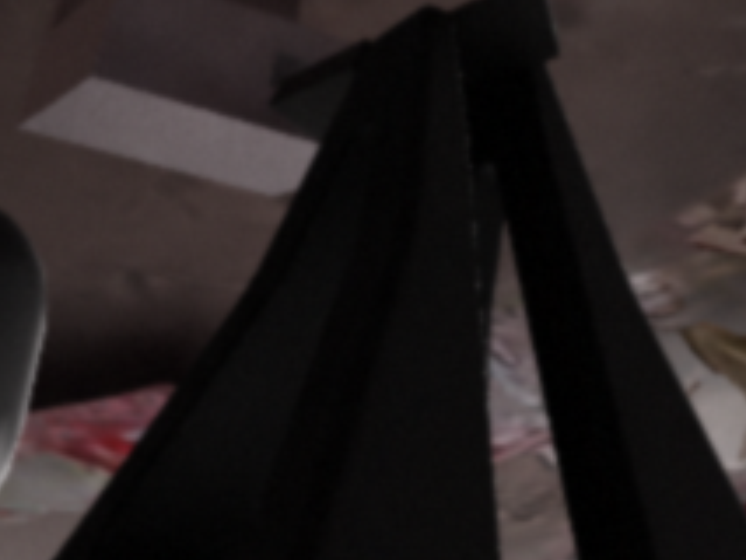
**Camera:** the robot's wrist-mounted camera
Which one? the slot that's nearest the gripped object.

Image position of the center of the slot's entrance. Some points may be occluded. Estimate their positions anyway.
(313, 81)
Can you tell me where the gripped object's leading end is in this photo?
(308, 117)
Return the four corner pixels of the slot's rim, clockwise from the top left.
(277, 51), (356, 77), (349, 111), (268, 85)
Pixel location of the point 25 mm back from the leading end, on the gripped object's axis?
(383, 86)
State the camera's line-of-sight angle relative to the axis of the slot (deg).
27.7°
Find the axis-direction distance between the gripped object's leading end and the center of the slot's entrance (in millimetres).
6 mm
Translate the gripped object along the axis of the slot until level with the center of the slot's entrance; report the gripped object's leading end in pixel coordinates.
(290, 124)
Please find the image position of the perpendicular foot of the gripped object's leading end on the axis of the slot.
(331, 73)
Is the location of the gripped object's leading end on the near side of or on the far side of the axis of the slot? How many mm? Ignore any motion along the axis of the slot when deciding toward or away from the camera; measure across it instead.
Near side, 7 mm
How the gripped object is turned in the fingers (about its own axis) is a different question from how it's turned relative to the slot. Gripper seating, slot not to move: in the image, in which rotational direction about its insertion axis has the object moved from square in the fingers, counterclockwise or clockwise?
Clockwise
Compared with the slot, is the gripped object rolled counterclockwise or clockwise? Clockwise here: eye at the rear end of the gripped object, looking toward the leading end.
Clockwise
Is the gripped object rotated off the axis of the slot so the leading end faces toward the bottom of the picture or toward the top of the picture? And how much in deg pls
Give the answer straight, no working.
Down, 0.8°
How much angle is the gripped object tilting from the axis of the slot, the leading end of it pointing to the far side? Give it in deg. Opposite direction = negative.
0.4
